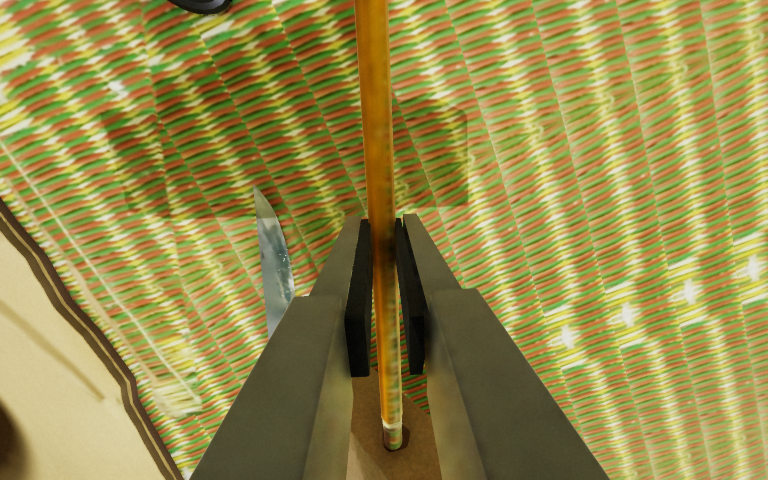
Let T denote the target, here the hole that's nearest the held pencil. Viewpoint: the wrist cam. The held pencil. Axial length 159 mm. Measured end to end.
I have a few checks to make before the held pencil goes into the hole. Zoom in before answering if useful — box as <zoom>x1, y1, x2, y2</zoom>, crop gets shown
<zoom>320, 340, 460, 480</zoom>
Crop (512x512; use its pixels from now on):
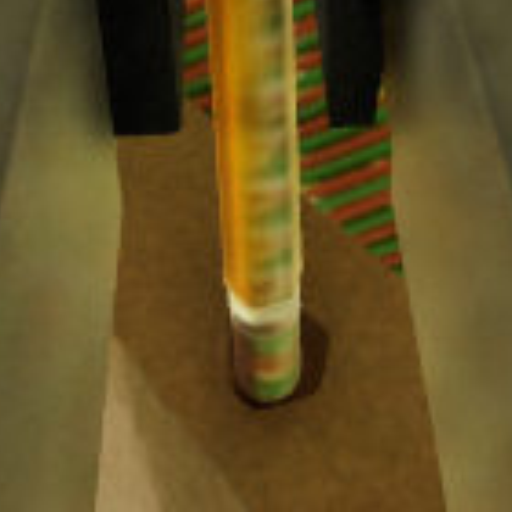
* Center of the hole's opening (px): [271, 351]
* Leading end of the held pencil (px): [268, 374]
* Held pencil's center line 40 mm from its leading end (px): [252, 61]
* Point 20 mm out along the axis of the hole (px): [264, 194]
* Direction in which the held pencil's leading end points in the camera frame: [0.05, 0.95, 0.30]
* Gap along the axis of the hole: 1.8 mm
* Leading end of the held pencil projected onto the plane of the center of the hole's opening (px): [269, 388]
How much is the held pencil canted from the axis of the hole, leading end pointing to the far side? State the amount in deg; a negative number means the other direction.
6
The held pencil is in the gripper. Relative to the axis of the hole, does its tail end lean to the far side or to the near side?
Near side
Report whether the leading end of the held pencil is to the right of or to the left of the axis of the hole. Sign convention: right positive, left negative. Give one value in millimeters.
-0.4
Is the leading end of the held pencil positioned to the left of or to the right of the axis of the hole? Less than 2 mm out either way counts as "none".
none
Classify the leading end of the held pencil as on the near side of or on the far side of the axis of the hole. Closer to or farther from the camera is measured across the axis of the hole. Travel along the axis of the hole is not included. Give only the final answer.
Near side
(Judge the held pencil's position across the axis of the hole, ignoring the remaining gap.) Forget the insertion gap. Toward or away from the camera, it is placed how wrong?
Too much toward the camera
